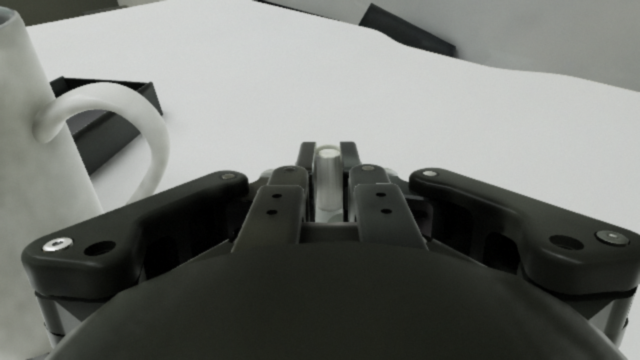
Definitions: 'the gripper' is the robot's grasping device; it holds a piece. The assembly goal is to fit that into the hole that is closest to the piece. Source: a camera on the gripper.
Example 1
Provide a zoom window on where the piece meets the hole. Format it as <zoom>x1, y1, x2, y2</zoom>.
<zoom>250, 140, 410, 300</zoom>
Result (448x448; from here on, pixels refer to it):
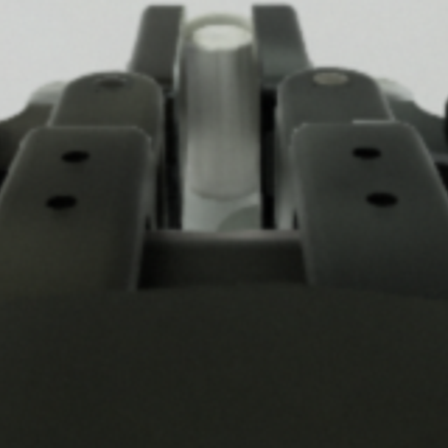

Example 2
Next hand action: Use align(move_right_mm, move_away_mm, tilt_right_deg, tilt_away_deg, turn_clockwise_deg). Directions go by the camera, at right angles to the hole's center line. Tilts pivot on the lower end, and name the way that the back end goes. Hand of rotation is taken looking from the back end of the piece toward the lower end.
align(7.2, -2.5, 0, -6, 0)

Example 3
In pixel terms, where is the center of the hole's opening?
(267, 239)

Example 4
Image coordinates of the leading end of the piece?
(224, 177)

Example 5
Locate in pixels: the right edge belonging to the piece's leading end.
(267, 176)

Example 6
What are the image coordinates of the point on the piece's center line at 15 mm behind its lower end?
(221, 100)

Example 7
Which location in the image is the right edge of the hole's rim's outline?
(321, 239)

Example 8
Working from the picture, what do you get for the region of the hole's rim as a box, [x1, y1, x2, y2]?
[214, 203, 321, 278]

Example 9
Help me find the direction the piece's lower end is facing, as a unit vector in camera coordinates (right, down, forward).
[0.04, 0.85, 0.52]

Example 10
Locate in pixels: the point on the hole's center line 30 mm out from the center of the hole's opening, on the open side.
(267, 100)

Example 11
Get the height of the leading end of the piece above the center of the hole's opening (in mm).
12.3

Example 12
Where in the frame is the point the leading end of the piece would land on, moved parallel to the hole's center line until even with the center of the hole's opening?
(226, 230)

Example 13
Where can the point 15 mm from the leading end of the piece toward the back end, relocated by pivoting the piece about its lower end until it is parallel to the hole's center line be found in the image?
(222, 105)

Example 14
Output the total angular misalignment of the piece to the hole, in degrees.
6
